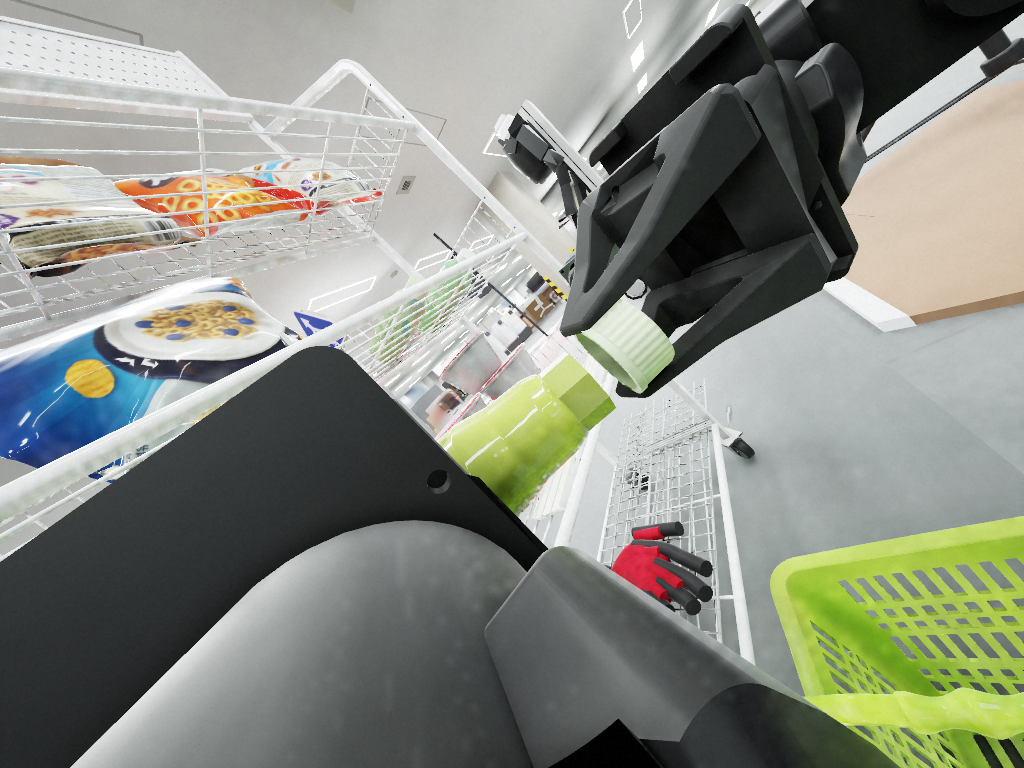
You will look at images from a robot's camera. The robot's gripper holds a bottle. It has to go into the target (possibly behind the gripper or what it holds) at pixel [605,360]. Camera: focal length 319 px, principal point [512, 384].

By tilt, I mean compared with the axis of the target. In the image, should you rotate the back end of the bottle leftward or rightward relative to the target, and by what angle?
Rightward, 4°
